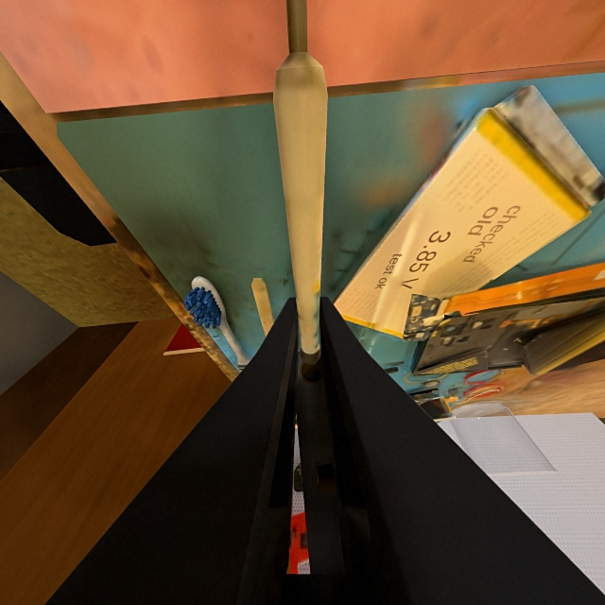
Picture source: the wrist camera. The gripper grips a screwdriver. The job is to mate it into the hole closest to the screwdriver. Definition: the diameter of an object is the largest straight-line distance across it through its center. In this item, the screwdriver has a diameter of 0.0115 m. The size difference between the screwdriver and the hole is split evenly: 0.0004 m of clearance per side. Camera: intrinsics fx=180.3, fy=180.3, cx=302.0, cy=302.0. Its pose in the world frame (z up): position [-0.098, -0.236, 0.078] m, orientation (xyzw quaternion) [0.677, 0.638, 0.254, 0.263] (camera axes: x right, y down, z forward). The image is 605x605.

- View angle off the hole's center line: 13°
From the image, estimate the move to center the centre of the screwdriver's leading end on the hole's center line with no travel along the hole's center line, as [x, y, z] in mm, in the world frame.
[1.4, 0.7, 6.0]
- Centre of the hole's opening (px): (312, 370)
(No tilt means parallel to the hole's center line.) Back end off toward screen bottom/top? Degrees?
Toward screen top, 6°
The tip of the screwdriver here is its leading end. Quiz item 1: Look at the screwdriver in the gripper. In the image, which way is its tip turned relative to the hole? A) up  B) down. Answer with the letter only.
B
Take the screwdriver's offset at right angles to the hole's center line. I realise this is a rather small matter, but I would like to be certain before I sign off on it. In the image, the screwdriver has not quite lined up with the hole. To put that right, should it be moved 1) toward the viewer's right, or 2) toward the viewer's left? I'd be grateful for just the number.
1
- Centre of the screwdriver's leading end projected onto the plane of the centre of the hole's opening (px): (310, 359)
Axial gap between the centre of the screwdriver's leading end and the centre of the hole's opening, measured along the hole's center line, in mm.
Can't tell exactly from nearly end-on: roughly 0 to 6 mm. A side view would help.
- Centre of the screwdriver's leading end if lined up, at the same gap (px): (311, 368)
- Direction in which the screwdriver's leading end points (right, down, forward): [0.05, 0.64, 0.76]
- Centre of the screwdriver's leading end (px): (310, 357)
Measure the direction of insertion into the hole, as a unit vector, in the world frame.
[0.97, 0.00, -0.23]
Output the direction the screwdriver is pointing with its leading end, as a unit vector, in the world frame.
[0.99, 0.00, -0.12]
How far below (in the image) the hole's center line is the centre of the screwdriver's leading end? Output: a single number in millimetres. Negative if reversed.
-6
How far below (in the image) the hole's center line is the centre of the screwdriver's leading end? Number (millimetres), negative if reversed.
-6
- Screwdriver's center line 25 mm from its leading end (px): (309, 334)
